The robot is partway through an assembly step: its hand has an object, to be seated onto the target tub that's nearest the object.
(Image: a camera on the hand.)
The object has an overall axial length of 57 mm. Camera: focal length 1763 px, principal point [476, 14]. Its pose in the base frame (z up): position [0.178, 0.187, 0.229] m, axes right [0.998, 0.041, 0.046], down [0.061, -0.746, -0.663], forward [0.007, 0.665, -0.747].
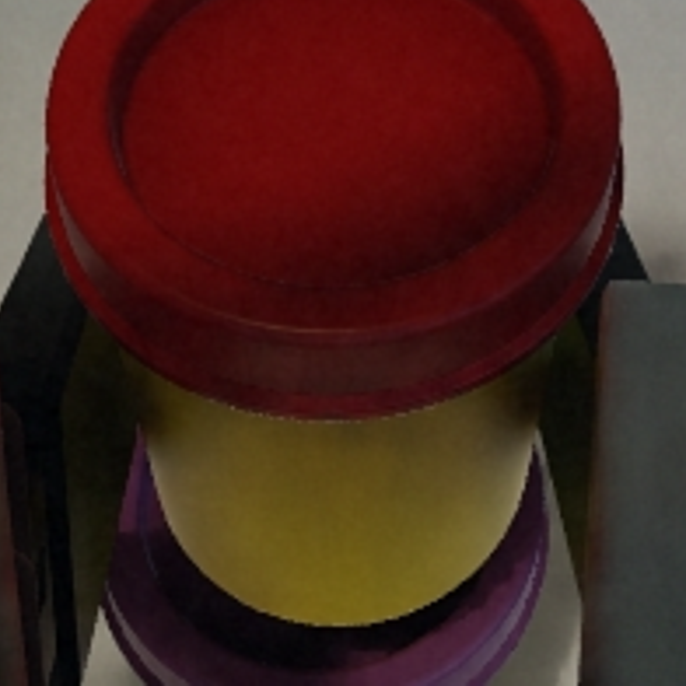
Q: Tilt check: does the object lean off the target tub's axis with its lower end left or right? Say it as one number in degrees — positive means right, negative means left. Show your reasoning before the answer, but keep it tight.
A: Lower end at [342, 448]
50 mm back along its center line: [337, 144]
If it were straight, that would be at [335, 134]
The difference has a component of 1.4 px right
At about 13.19 px/mm, that's 1.4 / 13.19 = 0.1 mm
Its upper end leans asin(0.1 / 50) = 0° that way
=> 0
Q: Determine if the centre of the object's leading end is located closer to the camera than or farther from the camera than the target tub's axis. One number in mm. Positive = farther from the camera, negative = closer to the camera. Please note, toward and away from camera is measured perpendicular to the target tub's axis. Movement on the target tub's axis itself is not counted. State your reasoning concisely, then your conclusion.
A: Lower end at [342, 448], target tub at [321, 487]
Gap along the axis ≈ 14.3 mm
Pushed straight on, it lands at [344, 515]
Its miss has a component of 29.2 px closer to the camera
Scale that way ≈ 8.94 px/mm
Offset = 29.2 / 8.94 = 3.3 mm
=> -3.3
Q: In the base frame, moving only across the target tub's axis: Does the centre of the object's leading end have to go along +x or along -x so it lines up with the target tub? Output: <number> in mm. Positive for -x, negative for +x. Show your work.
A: Move right ≈ -2.3 mm, along [0.99, 0.13, 0.00]
Move farther from the camera ≈ 3.3 mm, along [-0.13, 0.99, 0.00]
x: -2.3 × 0.99 + 3.3 × -0.13 = -2.7 mm
=> 2.7
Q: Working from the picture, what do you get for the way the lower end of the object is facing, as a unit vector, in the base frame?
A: [0.00, 0.02, -1.00]
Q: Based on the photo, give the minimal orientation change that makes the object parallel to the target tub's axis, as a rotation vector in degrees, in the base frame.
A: [-1, 0, 0]
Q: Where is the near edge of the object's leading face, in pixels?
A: [349, 631]
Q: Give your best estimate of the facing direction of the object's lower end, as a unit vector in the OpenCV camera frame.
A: [-0.05, 0.65, 0.76]
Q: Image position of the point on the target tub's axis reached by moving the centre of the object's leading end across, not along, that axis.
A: [318, 419]
